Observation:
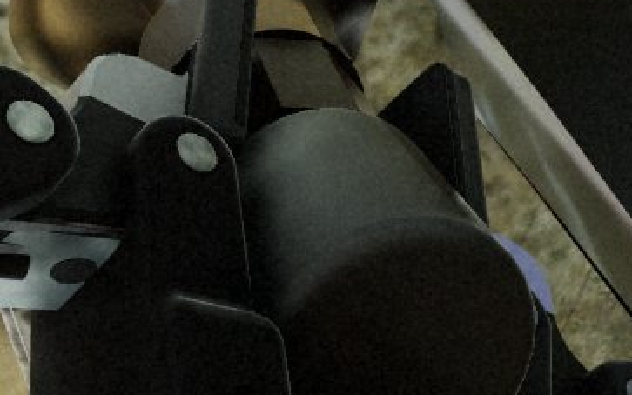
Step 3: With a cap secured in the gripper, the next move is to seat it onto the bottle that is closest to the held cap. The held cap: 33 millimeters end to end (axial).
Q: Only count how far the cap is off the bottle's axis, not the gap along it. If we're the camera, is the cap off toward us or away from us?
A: away from us
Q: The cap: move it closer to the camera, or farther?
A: Closer
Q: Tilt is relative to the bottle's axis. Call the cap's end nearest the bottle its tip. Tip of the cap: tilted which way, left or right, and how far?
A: 4.2° to the left
